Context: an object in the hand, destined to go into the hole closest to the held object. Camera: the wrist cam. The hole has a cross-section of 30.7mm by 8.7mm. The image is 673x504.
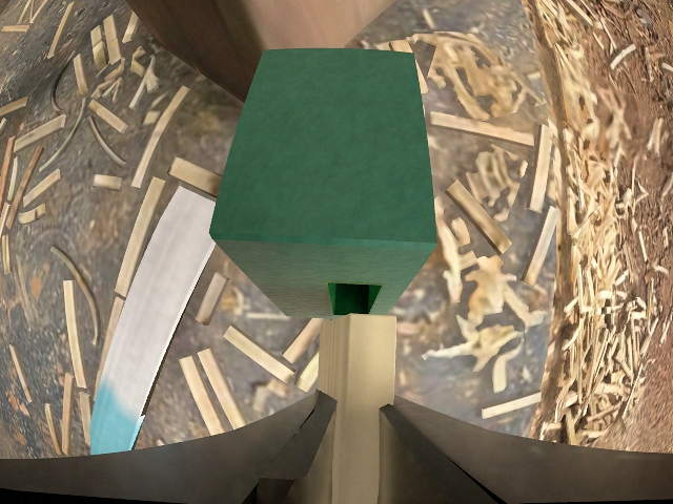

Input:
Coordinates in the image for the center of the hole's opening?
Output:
[352, 303]
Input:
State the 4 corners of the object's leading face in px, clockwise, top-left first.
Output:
[320, 323], [349, 312], [397, 315], [352, 325]
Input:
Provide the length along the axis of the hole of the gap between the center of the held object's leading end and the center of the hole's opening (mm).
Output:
3.6
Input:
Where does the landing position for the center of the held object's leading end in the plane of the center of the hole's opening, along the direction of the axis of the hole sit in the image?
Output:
[351, 303]
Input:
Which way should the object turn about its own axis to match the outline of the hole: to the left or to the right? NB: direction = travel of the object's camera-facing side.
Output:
Left
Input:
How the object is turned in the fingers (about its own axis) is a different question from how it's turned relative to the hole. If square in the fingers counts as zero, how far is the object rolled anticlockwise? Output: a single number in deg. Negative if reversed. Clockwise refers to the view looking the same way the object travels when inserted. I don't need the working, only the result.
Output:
-13
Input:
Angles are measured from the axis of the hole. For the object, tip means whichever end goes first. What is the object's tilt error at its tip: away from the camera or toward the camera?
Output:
The tip is off by 4° toward the camera.
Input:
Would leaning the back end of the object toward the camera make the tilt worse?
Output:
No
